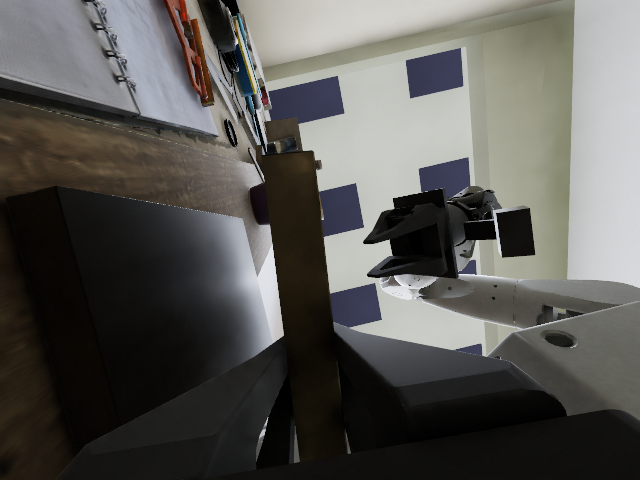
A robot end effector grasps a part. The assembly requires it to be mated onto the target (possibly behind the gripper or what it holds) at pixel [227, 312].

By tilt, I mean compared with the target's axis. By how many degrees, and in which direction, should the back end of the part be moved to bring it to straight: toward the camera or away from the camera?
4°, toward the camera
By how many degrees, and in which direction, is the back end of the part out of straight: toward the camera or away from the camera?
4°, away from the camera
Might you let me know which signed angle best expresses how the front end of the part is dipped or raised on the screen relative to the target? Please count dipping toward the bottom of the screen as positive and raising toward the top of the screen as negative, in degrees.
-6°
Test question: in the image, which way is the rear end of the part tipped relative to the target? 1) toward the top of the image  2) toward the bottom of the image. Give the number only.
2
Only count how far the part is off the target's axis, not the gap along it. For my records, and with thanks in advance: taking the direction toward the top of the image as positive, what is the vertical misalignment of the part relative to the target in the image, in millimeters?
-1.9 mm
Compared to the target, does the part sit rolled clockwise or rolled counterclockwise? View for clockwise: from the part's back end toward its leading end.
counterclockwise
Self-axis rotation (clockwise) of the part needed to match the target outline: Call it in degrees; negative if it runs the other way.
2
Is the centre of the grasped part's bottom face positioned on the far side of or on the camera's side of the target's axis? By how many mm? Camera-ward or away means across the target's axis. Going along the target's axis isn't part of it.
far side, 10.0 mm
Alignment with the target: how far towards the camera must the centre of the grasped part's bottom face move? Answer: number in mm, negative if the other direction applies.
10.0
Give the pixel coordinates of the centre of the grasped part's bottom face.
[297, 299]
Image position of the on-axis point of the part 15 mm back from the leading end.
[317, 296]
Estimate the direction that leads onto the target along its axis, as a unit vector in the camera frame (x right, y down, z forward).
[-0.97, 0.23, -0.01]
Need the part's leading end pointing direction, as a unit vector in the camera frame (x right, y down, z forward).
[-0.99, 0.12, -0.06]
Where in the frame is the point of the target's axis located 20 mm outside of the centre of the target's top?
[256, 305]
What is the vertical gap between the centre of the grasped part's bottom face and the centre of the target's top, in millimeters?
46.8 mm
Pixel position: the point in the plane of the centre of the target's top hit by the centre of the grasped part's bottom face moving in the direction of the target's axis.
[233, 314]
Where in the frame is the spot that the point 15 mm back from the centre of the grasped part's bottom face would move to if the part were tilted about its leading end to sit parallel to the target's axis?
[317, 294]
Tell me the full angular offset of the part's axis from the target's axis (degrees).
7°
